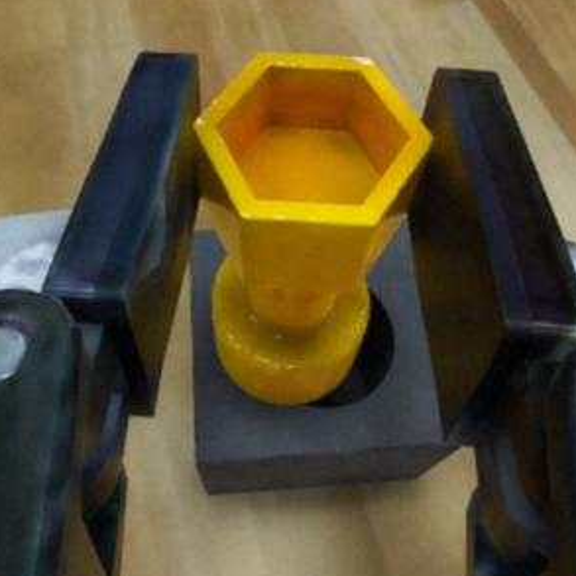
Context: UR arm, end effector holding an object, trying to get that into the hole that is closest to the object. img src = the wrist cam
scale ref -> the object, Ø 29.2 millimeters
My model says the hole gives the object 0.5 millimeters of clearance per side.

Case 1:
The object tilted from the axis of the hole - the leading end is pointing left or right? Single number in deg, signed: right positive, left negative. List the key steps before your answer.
Leading end at (285, 335)
50 mm back along its center line: (302, 206)
If it were straight, that would be at (303, 208)
The difference has a component of 1.9 px left
At about 7.16 px/mm, that's 1.9 / 7.16 = 0.3 mm
Its back end leans asin(0.3 / 50) = 0° that way
Final answer: 0

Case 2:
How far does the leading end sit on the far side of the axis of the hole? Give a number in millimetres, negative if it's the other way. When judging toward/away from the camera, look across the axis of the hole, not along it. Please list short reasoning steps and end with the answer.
Leading end at (285, 335), hole at (321, 333)
Gap along the axis ≈ 0.3 mm
Pushed straight in, it lands at (285, 335)
Its miss has a component of 10.3 px to the near side
Scale that way ≈ 4.57 px/mm
Offset = 10.3 / 4.57 = 2.3 mm
Final answer: -2.3

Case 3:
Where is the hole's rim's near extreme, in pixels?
(307, 405)

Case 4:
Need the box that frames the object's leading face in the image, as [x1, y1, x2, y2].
[215, 271, 355, 406]

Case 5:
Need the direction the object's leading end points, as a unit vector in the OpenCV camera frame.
[0.01, 0.55, 0.84]
